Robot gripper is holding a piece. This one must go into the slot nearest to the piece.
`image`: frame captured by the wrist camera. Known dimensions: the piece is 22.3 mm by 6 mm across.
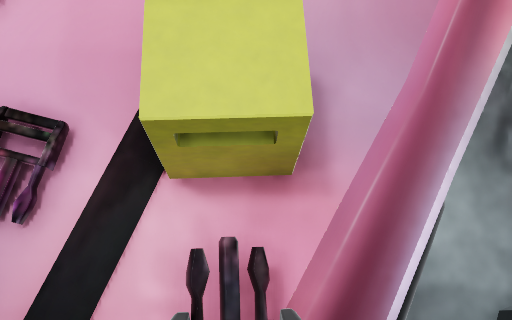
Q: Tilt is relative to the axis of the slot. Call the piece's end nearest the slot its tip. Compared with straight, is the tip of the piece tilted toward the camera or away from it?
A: The tip is tilted 7° toward the camera.

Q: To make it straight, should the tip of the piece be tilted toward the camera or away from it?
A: The tip should be tilted 7° away from the camera.

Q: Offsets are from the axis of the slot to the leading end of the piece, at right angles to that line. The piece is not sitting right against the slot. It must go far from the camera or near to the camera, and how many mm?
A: Near to the camera, by 7.7 mm.

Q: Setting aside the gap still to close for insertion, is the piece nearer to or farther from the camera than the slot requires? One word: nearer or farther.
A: farther

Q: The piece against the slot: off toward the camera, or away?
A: away
